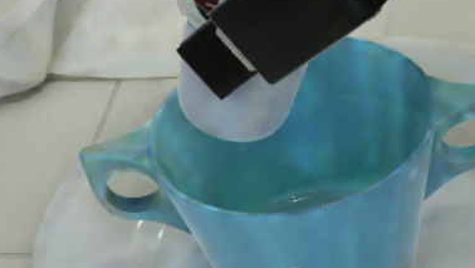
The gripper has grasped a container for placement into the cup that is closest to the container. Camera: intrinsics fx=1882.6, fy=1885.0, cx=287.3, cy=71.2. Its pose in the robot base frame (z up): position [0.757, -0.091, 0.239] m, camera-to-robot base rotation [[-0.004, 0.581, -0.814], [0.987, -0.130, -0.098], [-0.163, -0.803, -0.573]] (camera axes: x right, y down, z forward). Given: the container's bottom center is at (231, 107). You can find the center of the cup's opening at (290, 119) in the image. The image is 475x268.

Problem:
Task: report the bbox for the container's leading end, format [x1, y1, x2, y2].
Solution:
[178, 71, 283, 144]
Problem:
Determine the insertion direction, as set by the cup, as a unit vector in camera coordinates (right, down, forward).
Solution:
[0.16, 0.80, 0.57]
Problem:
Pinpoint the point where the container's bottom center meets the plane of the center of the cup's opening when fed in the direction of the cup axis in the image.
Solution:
(235, 125)
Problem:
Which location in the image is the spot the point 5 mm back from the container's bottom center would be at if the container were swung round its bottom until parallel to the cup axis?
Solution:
(228, 95)
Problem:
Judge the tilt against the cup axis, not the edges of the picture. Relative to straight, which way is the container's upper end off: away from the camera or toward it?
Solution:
Its upper end is off toward the camera.
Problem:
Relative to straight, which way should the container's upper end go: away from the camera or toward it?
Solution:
Its upper end should go away from the camera.
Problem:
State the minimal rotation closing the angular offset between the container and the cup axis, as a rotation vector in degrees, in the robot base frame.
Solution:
[21, -6, 0]
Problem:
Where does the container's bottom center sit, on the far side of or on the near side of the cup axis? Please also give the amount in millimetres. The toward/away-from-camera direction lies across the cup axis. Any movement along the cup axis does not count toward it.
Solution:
3.4 mm to the far side
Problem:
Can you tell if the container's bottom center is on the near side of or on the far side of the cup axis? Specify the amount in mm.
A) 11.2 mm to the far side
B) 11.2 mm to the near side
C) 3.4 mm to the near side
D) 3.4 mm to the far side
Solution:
D
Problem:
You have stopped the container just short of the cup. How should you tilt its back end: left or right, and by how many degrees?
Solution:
Left, 20°
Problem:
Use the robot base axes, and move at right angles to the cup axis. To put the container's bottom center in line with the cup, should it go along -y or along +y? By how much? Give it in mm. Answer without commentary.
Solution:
18.6 mm +y
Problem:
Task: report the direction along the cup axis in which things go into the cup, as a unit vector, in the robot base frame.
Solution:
[0.00, 0.00, -1.00]
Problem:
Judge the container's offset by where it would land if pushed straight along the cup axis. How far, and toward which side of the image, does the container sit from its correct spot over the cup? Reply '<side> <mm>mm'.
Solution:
left 18.3mm
